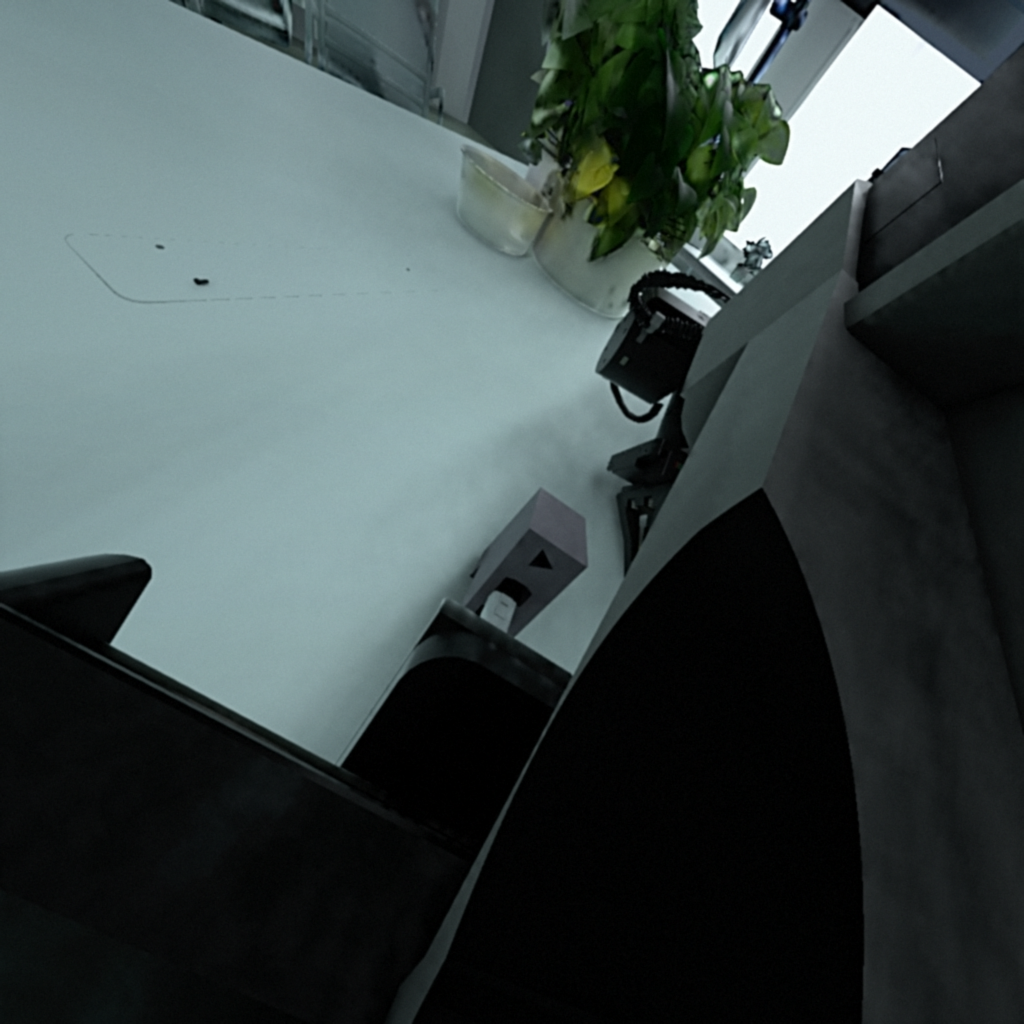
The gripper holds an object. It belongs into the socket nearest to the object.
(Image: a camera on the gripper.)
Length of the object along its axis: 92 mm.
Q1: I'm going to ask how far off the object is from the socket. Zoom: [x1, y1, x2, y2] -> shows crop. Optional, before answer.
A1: [460, 530, 560, 630]
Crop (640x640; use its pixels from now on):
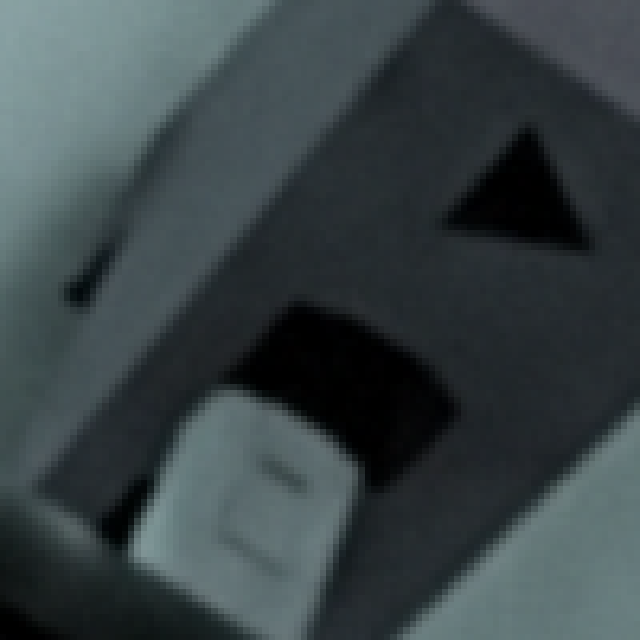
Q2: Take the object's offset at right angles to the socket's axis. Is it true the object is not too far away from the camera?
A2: No
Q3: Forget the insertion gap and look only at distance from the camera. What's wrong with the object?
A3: Too far from the camera.
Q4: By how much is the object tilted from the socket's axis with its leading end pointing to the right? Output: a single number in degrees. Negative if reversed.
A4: 4
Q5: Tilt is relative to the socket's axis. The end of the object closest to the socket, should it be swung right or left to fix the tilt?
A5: It should be swung left.
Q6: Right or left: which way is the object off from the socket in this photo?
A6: It's off to the left.
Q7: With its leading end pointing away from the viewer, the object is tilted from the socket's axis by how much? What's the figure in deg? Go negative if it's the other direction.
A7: -12
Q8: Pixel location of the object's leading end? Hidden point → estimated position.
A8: (274, 449)
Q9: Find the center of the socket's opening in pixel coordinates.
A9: (343, 395)
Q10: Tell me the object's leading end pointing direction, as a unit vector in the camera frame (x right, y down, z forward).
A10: [0.29, -0.58, 0.76]
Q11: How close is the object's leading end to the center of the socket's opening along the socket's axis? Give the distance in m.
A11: 0.0036 m
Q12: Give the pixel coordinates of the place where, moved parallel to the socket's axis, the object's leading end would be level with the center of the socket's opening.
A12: (285, 412)
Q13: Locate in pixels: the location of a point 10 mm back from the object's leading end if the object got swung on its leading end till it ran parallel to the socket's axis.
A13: (239, 561)
